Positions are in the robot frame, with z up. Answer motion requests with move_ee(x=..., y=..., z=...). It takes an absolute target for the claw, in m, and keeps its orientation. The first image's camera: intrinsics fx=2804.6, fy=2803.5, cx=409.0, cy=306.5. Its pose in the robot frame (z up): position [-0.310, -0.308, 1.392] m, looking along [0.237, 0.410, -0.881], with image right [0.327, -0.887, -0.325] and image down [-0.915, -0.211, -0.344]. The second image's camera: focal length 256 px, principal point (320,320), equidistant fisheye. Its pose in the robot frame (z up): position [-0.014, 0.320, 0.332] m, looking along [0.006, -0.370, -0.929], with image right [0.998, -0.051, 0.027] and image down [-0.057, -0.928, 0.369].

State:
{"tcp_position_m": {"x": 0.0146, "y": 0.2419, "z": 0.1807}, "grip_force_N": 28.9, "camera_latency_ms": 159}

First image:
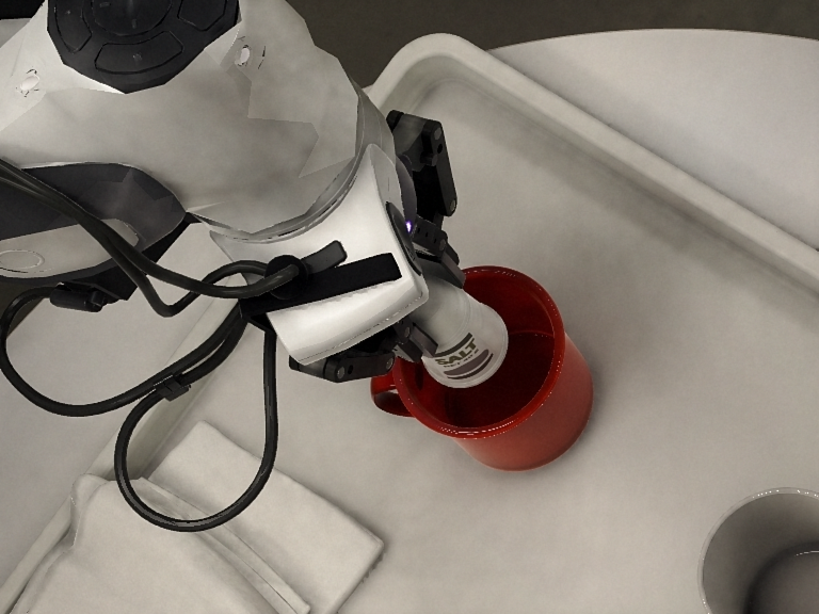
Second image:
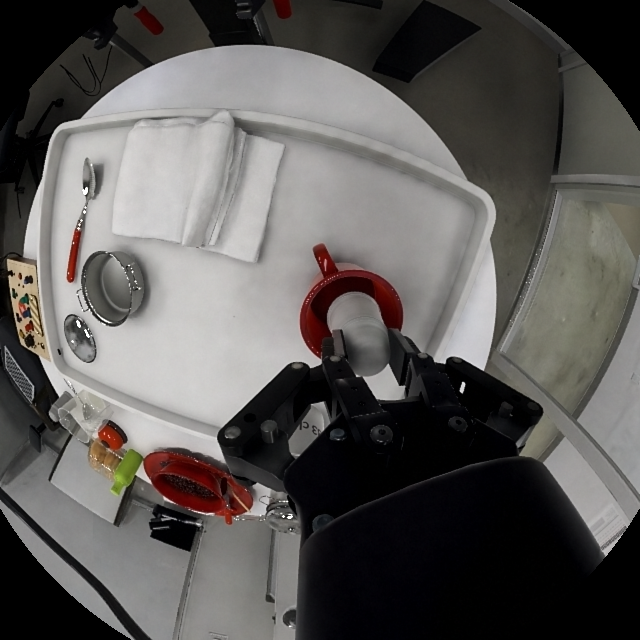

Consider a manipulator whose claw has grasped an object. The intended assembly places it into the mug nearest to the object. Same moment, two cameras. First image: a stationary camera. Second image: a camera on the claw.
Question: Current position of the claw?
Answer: {"x": 0.0146, "y": 0.2419, "z": 0.1807}
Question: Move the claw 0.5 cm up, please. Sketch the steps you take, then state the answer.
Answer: Now at {"x": 0.0146, "y": 0.2419, "z": 0.1807}
Move by {"x": 0.0000, "y": 0.0000, "z": 0.0050}
x: 0.0146 + 0.0000 = 0.0146
y: 0.2419 + 0.0000 = 0.2419
z: 0.1807 + 0.0050 = 0.1857
So: move_ee(x=0.0146, y=0.2419, z=0.1857)
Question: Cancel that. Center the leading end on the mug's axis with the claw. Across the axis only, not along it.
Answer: move_ee(x=0.0146, y=0.2362, z=0.1807)
